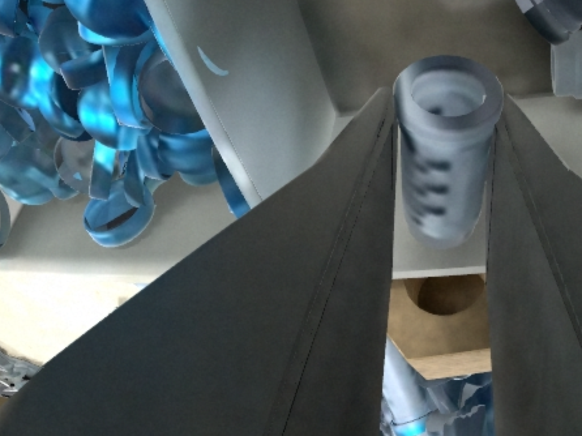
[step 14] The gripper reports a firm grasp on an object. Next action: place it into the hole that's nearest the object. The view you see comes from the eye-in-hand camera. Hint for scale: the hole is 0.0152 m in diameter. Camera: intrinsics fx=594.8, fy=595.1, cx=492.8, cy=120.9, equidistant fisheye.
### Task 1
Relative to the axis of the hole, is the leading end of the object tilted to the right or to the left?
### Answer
left

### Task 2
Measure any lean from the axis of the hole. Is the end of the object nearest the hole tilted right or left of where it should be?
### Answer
left

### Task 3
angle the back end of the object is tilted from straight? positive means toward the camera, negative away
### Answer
-10°

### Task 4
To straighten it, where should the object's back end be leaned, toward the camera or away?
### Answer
It should be leaned toward the camera.

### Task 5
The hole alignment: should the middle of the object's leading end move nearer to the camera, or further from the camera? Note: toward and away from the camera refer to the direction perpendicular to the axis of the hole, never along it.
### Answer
nearer

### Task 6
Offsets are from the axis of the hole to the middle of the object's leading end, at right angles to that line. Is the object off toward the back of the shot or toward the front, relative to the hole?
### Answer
Toward the back
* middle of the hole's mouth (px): [444, 274]
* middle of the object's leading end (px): [441, 221]
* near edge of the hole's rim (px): [456, 313]
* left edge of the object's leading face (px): [407, 227]
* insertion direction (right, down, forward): [0.03, 0.53, 0.85]
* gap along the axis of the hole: 11.3 mm
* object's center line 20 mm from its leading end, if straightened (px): [425, 165]
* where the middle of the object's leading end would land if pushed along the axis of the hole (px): [447, 244]
